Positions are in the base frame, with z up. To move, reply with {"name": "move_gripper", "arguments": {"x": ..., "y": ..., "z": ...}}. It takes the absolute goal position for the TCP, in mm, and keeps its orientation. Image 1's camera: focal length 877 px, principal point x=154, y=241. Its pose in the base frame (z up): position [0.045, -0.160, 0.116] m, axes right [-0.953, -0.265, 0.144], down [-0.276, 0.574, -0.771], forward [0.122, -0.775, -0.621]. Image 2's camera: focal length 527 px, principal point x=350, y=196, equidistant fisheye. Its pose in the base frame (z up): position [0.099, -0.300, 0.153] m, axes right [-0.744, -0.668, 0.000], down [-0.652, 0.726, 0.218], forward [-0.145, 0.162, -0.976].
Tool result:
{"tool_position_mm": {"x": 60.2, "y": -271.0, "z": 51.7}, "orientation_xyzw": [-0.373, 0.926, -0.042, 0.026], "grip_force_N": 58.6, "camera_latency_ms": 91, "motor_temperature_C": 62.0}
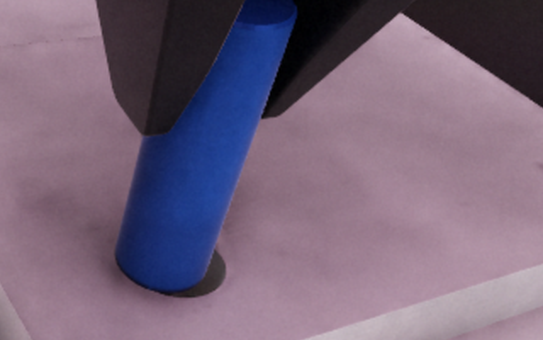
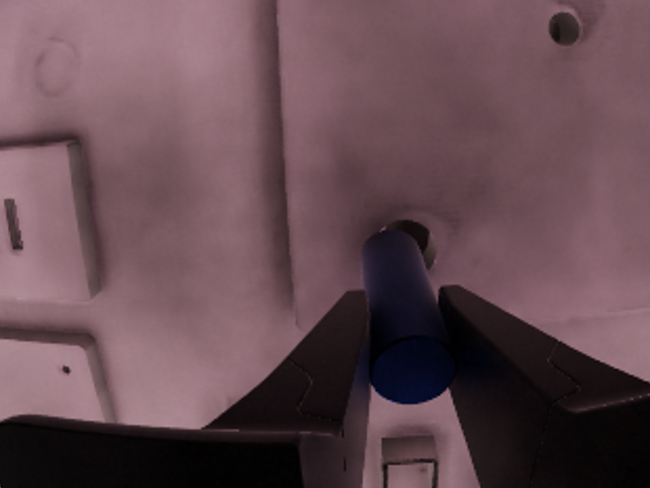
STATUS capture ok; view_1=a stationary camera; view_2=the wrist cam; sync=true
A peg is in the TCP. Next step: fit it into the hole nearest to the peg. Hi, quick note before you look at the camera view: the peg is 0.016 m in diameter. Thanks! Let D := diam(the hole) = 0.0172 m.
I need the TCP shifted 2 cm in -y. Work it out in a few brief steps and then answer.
Now at {"x": 60.2, "y": -271.0, "z": 51.7}
Move by {"x": 0.0, "y": -20.0, "z": 0.0}
x: 60.2 + 0.0 = 60.2
y: -271.0 - 20.0 = -291.0
z: 51.7 + 0.0 = 51.7
Answer: {"name": "move_gripper", "arguments": {"x": 60.2, "y": -291.0, "z": 51.7}}

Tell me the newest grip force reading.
58.6 N
